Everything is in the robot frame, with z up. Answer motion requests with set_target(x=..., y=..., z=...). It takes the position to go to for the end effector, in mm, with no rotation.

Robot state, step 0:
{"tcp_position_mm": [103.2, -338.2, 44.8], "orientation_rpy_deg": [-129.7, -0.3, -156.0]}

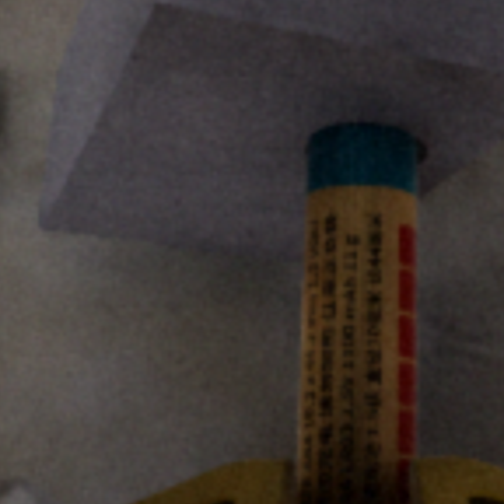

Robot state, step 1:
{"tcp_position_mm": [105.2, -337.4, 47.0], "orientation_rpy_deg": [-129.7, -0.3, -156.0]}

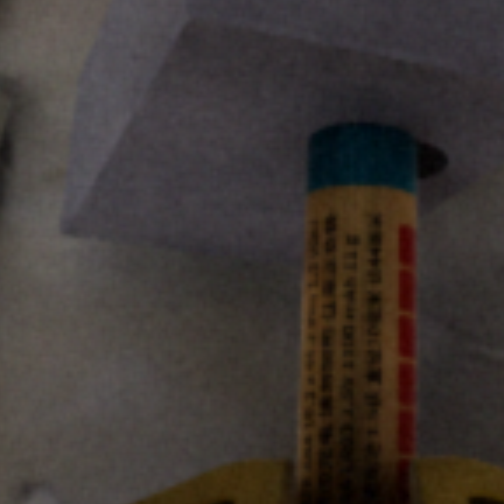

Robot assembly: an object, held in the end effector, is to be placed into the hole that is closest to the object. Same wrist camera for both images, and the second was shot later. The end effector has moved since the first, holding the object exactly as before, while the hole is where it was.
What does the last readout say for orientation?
[-129.7, -0.3, -156.0]
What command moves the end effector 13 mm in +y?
set_target(x=105.2, y=-324.4, z=47.0)
